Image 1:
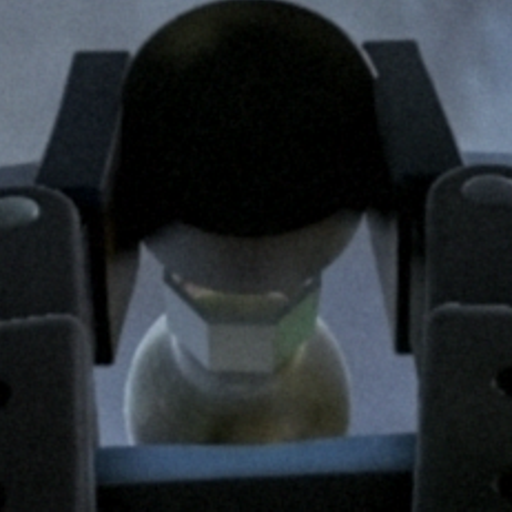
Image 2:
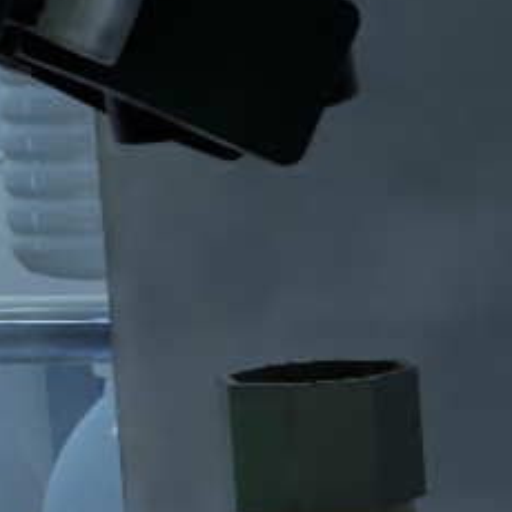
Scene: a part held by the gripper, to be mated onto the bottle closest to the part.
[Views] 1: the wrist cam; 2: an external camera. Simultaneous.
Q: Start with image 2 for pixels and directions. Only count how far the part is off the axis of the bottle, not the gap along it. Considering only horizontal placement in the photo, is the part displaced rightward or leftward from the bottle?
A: It's displaced leftward.

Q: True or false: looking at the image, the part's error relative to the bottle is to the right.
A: False

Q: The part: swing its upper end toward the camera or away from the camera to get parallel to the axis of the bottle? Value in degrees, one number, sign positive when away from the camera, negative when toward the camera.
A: 1

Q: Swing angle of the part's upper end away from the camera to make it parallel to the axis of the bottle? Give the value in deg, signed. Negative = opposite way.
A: 1

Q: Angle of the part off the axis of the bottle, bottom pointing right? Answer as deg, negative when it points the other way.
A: 7

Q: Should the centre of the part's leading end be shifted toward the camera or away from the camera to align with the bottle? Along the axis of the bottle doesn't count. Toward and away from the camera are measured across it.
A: Away

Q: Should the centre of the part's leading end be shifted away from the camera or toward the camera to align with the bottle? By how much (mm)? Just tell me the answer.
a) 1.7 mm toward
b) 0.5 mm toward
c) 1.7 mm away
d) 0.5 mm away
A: c
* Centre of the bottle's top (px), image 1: [243, 253]
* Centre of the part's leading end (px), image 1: [247, 181]
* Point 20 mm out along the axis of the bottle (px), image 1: [243, 181]
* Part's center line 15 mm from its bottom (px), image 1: [248, 124]
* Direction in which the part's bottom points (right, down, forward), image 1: [-0.03, 0.49, 0.87]
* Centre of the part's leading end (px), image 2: [237, 119]
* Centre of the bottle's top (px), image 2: [315, 370]
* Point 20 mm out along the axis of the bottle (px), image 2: [305, 210]
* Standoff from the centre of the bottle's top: 31.9 mm
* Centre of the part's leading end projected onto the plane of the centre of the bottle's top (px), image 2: [254, 376]
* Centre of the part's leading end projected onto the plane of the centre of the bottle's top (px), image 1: [245, 299]

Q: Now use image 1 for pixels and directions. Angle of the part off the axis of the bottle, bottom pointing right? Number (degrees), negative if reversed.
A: 0
